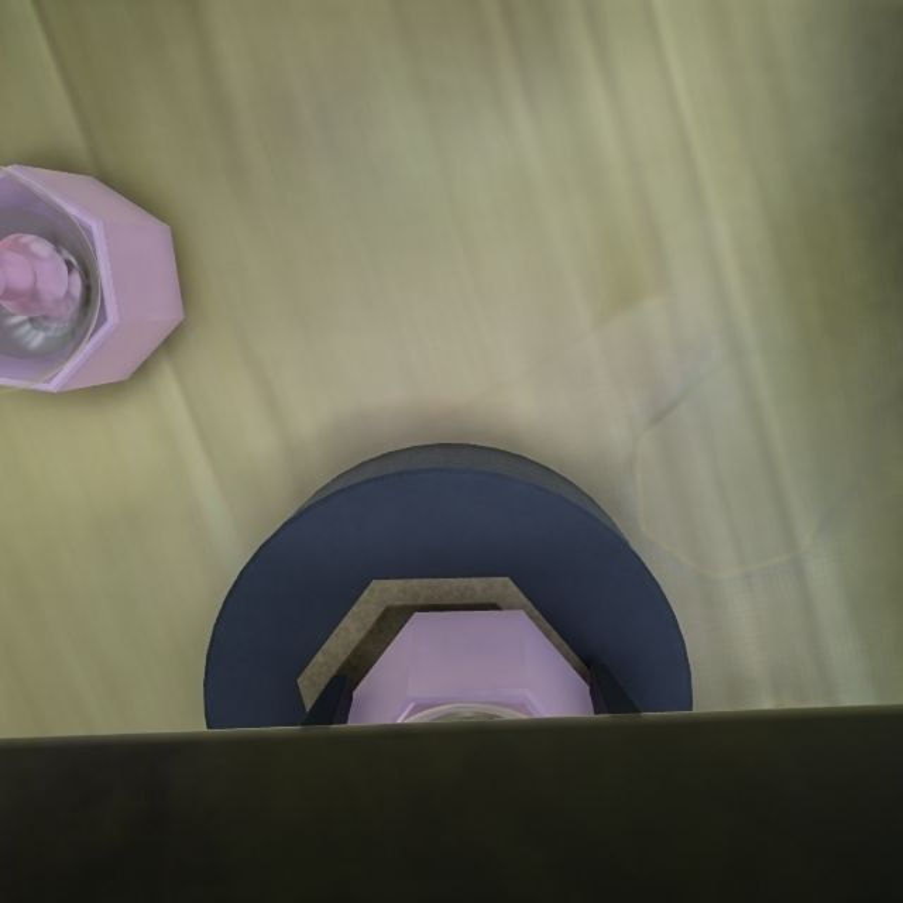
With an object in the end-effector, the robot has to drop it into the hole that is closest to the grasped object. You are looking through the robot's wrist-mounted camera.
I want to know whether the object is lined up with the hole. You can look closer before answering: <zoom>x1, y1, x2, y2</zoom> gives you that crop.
<zoom>240, 403, 740, 903</zoom>
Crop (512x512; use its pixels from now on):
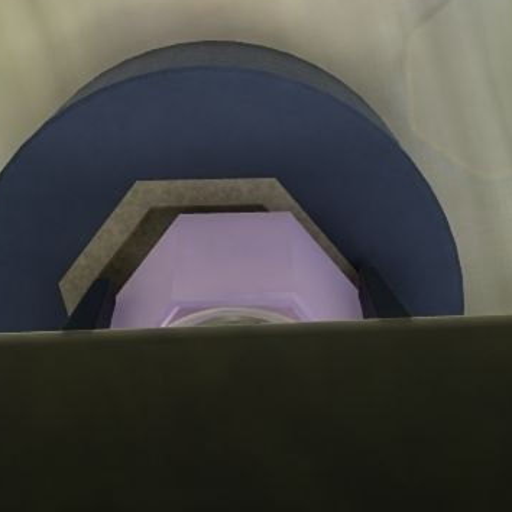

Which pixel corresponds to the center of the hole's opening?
(210, 313)

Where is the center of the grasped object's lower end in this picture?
(237, 317)

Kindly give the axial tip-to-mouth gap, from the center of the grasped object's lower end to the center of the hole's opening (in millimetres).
1.0 mm

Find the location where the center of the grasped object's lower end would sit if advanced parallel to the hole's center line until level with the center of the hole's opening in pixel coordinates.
(237, 315)

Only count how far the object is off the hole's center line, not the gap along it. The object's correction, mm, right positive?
-5.6 mm

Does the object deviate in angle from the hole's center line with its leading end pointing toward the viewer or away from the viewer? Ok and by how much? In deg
Away, 1°

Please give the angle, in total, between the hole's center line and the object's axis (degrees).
1°
